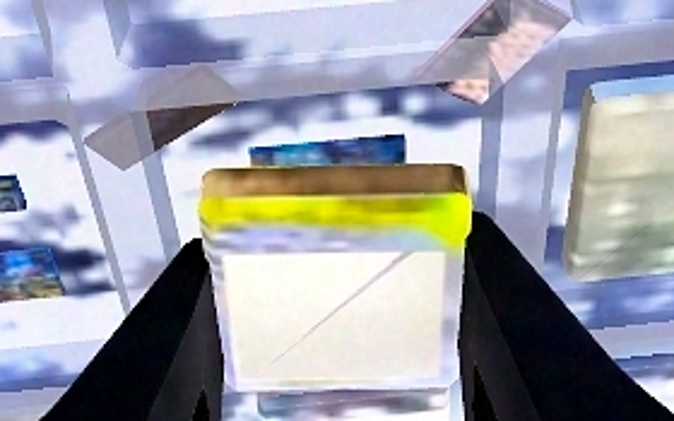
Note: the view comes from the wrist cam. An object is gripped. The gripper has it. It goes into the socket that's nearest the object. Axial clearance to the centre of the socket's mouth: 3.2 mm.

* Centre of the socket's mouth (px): (331, 241)
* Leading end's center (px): (338, 262)
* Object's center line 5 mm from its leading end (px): (338, 304)
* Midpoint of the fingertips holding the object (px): (338, 268)
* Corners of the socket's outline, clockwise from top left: (129, 111), (506, 75), (486, 341), (192, 372)
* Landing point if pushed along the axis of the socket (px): (335, 237)
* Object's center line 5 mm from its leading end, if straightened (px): (342, 304)

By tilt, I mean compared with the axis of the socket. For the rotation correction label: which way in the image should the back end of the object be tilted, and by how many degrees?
Right, 5°

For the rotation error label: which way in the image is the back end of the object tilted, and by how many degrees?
Left, 5°

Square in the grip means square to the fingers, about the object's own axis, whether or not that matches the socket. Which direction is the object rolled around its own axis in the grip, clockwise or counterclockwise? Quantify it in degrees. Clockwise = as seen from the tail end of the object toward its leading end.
0 degrees

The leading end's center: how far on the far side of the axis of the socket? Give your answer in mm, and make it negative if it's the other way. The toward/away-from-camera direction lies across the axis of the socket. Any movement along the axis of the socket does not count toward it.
-0.6
